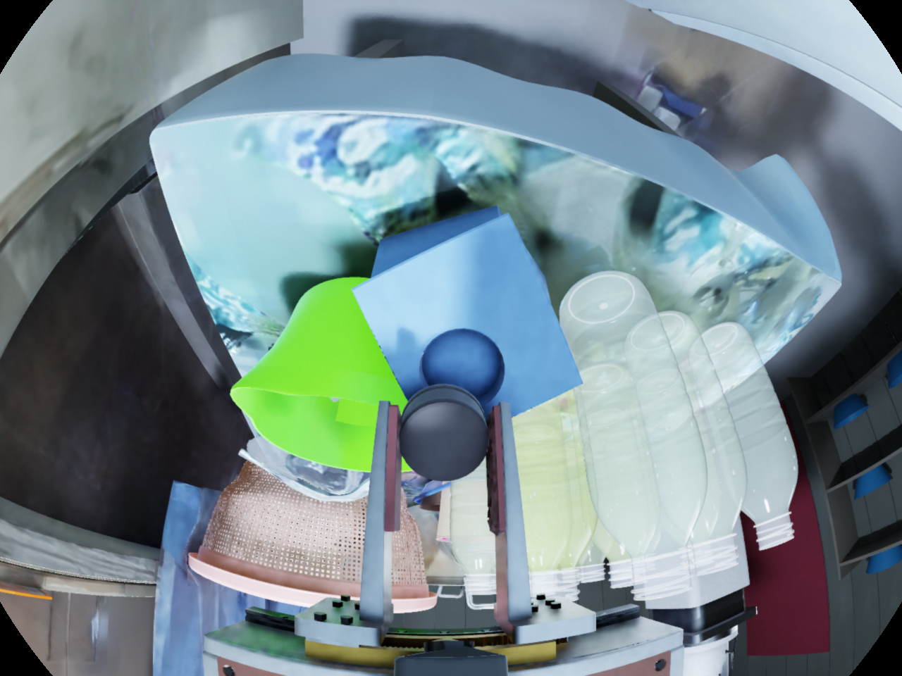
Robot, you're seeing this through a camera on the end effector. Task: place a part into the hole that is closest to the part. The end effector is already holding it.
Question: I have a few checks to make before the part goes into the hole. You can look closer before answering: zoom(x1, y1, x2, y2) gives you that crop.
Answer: zoom(340, 260, 590, 510)
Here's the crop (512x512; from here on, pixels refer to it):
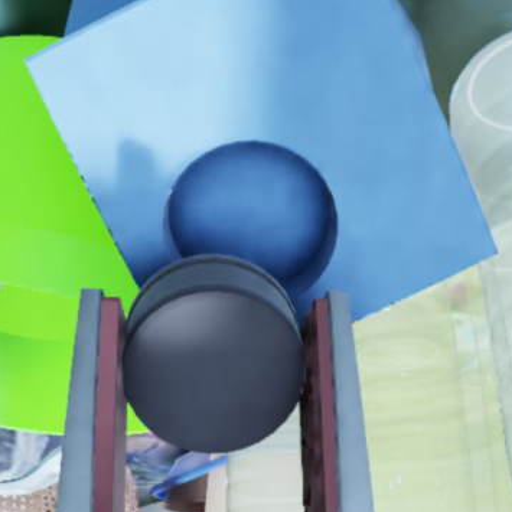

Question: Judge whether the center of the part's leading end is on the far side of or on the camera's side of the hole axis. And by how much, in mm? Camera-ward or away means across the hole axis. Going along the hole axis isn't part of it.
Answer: 20.7 mm to the far side

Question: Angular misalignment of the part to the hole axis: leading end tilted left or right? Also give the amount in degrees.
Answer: 3 degrees left

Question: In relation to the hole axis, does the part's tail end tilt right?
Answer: Yes

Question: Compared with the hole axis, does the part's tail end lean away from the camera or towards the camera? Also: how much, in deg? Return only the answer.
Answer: 0 degrees

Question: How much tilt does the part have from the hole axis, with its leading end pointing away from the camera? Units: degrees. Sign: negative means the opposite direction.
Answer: 0
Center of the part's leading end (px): (211, 334)
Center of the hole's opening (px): (250, 228)
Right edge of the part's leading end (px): (297, 335)
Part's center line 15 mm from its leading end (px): (213, 366)
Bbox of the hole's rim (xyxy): [163, 140, 337, 310]
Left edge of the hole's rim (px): (162, 224)
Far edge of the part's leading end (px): (209, 410)
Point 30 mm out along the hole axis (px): (252, 273)
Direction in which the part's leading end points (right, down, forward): [-0.04, -0.14, 0.99]

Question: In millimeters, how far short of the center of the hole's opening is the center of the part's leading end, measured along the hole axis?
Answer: Can't tell exactly from nearly end-on: about 0 to 13 mm. A look from the side would help.
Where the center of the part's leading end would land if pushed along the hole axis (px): (212, 326)
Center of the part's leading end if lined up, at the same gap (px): (250, 233)
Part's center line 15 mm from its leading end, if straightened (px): (208, 366)
